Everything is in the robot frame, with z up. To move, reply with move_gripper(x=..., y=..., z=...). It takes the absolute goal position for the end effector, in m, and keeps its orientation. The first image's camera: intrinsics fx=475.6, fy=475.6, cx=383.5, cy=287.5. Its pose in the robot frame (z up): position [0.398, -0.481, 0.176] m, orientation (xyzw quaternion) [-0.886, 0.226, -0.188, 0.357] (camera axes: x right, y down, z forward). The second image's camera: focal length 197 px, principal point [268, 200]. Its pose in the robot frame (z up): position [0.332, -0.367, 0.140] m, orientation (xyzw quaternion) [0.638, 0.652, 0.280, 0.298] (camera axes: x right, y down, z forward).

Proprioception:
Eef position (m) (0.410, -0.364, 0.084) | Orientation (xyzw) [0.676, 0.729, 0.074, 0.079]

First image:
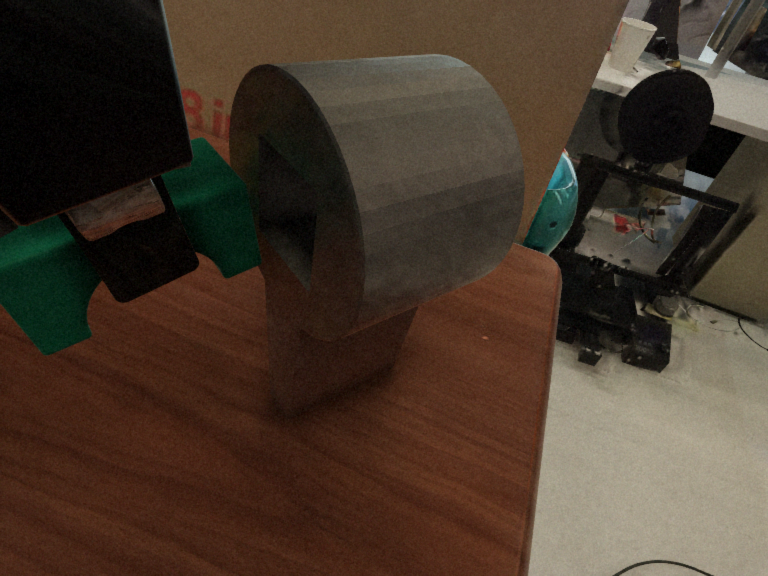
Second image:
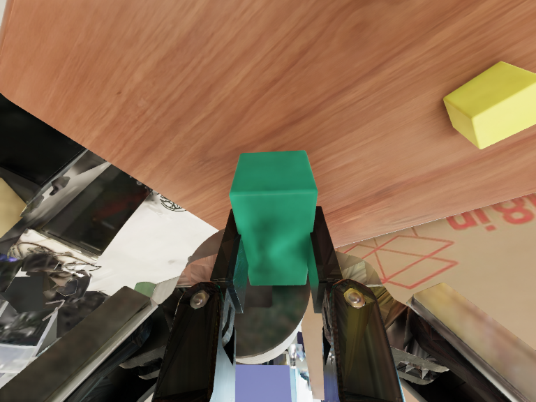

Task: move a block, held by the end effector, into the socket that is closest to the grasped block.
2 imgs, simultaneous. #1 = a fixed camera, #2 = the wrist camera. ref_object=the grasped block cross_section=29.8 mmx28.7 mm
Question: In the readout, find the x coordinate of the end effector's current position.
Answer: 0.410
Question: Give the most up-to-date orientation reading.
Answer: [0.676, 0.729, 0.074, 0.079]
